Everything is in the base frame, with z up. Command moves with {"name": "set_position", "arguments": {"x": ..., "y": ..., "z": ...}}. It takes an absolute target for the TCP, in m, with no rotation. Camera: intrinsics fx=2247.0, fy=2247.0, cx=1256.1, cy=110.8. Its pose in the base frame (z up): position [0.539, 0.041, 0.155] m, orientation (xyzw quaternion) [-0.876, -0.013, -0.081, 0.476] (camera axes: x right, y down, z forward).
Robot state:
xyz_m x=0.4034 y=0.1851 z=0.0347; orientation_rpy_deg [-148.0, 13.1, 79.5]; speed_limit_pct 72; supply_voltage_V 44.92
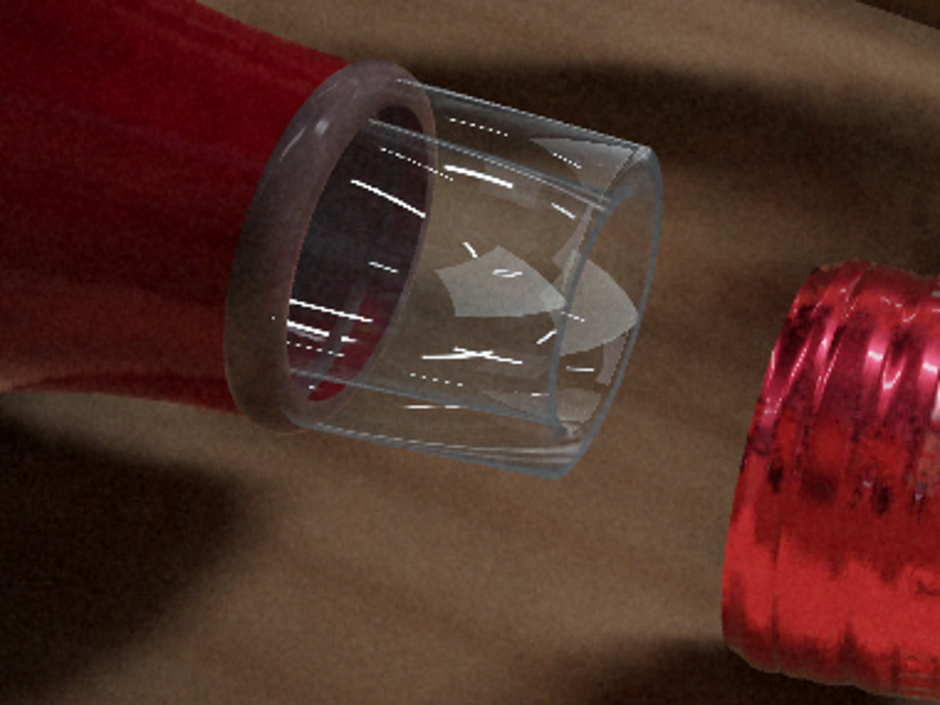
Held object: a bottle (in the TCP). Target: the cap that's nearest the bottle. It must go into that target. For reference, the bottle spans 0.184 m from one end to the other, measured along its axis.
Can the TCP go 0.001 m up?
{"name": "set_position", "arguments": {"x": 0.4034, "y": 0.1851, "z": 0.0357}}
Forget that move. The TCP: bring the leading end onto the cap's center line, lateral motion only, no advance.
{"name": "set_position", "arguments": {"x": 0.4018, "y": 0.1762, "z": 0.0333}}
